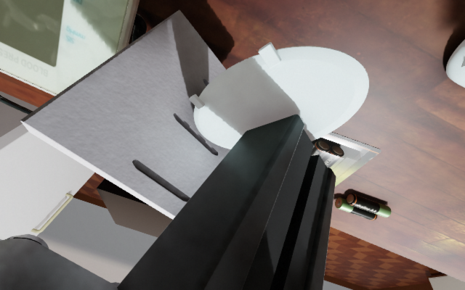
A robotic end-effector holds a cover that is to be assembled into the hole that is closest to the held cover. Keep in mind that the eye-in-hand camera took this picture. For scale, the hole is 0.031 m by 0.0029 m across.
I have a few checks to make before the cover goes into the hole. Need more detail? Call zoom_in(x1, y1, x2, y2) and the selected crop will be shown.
zoom_in(120, 0, 410, 290)
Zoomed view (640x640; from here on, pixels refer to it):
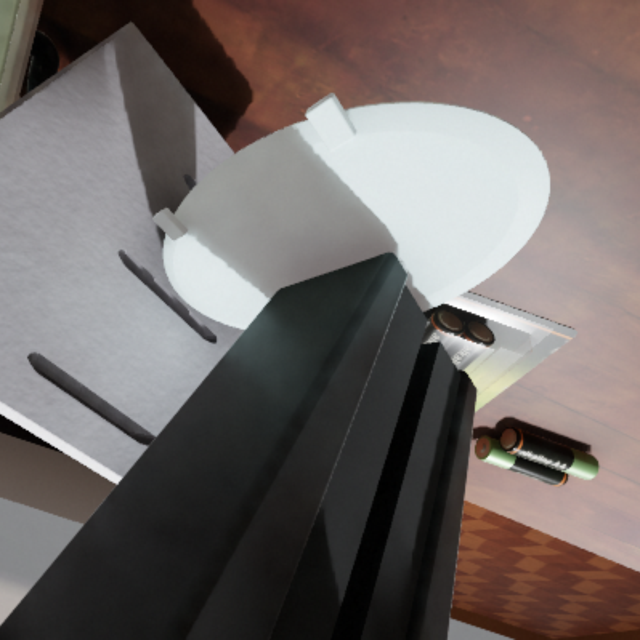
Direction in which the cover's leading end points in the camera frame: [-0.68, 0.18, 0.71]
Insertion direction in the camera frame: [-0.66, 0.12, 0.74]

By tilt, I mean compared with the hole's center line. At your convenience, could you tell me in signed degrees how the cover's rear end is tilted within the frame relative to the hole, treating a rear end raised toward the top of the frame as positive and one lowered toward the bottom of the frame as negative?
+2°

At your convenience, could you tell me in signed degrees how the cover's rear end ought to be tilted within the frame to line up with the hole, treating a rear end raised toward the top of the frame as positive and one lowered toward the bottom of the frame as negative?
-2°
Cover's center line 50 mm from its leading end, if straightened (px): (383, 239)
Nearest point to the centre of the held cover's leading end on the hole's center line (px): (175, 299)
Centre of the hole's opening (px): (170, 300)

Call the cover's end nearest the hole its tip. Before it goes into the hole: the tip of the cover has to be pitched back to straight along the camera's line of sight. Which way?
Away from the lens

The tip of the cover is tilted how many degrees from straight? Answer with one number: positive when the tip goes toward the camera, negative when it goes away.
+3°
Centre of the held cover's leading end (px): (184, 298)

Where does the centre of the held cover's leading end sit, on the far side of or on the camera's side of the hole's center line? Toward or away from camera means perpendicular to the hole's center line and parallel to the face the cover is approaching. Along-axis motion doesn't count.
Far side

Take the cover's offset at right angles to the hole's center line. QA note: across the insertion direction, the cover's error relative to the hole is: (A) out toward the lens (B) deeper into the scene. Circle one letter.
B

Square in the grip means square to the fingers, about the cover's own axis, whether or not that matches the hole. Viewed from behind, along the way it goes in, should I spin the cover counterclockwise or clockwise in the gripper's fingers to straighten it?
clockwise

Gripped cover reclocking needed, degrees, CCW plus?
-6°
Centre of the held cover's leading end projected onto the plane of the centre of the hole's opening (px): (179, 299)
